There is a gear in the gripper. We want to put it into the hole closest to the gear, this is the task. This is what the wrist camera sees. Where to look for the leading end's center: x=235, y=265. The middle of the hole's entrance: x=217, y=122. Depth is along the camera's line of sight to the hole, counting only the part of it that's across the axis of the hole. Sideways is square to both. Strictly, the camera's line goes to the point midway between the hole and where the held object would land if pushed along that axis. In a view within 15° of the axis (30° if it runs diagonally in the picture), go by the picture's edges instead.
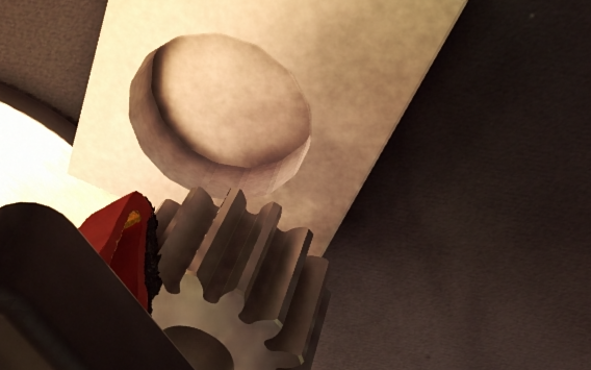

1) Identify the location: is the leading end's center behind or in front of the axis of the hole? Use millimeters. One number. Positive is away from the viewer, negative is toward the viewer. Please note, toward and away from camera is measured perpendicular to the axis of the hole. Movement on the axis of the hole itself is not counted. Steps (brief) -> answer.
Leading end at x=235, y=265, hole at x=217, y=122
Gap along the axis ≈ 22.0 mm
Pushed straight in, it lands at x=257, y=206
Its miss has a component of 59.7 px away from the viewer
Scale that way ≈ 3.46 px/mm
Offset = 59.7 / 3.46 = 17.3 mm
=> +17.3
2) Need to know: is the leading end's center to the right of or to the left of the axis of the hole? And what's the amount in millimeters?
17.0 mm right
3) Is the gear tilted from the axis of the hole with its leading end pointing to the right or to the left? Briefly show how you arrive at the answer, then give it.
Leading end at x=235, y=265
20 mm back along its center line: x=203, y=334
If it were straight, that would be at x=209, y=333
The difference has a component of 4.5 px to the left
At about 5.21 px/mm, that's 4.5 / 5.21 = 0.9 mm
Its rear end leans asin(0.9 / 20) = 3° that way, so its leading end points to the right
=> Right
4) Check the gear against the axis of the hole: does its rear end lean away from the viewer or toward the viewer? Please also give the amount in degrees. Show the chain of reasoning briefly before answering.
Leading end at x=235, y=265
20 mm back along its center line: x=203, y=334
If it were straight, that would be at x=209, y=333
The difference has a component of 3.6 px away from the viewer
At about 3.56 px/mm, that's 3.6 / 3.56 = 1.0 mm
Its rear end leans asin(1.0 / 20) = 3° that way, so its leading end points toward the viewer
=> 3° away
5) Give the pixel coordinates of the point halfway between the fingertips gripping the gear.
x=221, y=291
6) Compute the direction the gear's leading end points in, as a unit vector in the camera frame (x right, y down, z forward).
[0.29, -0.52, 0.80]
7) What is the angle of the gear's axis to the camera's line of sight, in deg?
46
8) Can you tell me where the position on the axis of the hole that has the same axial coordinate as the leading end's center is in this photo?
x=187, y=173
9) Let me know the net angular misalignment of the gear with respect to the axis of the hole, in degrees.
4
